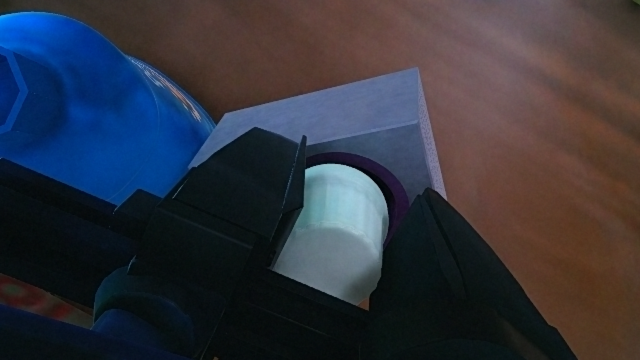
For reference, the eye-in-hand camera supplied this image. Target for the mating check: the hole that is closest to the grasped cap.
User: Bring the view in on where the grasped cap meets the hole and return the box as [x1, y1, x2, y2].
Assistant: [160, 40, 460, 340]
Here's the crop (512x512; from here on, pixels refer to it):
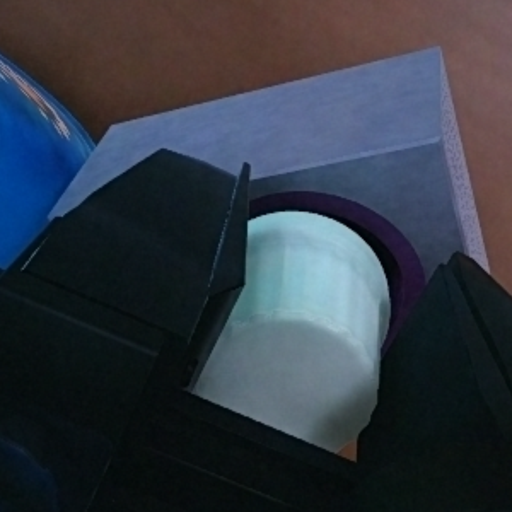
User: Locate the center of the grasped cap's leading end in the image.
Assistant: (294,295)
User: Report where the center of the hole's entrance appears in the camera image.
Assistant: (310,287)
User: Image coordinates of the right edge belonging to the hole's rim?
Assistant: (402,307)
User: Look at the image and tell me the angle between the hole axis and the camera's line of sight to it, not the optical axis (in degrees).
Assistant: 40
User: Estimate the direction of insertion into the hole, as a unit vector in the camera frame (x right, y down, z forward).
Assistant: [0.17, -0.58, 0.80]
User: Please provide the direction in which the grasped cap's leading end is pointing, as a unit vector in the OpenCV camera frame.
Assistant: [0.06, -0.40, 0.92]
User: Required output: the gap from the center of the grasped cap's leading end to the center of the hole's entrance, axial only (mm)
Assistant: 5
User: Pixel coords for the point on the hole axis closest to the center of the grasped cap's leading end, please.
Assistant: (305,311)
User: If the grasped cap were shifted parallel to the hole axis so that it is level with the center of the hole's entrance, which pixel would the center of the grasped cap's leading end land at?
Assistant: (299,271)
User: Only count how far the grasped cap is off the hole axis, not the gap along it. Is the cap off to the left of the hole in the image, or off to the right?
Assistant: It's off to the left.
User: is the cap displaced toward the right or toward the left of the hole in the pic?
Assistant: toward the left
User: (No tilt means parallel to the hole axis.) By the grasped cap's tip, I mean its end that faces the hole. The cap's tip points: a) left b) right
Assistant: a
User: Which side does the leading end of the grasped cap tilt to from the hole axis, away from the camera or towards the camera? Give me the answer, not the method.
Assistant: Away
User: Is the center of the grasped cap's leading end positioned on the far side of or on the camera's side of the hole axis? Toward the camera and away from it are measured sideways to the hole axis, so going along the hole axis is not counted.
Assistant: Camera's side
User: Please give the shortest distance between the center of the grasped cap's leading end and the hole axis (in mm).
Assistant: 3
